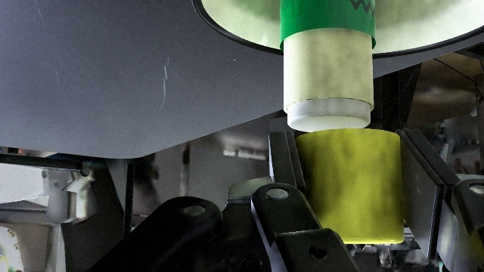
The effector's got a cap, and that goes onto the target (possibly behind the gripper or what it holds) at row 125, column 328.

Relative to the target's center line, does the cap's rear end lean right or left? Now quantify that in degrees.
Right, 1°
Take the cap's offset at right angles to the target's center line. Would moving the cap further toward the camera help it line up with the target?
No
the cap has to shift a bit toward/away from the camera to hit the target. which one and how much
away, 4.1 mm
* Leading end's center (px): (346, 139)
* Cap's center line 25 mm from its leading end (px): (348, 225)
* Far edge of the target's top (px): (329, 134)
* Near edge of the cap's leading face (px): (346, 128)
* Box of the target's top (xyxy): [287, 115, 370, 133]
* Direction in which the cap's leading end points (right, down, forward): [0.01, -0.98, 0.20]
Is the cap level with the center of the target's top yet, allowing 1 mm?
No
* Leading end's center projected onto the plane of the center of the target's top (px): (345, 121)
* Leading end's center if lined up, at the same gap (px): (328, 142)
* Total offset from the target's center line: 6.6 mm
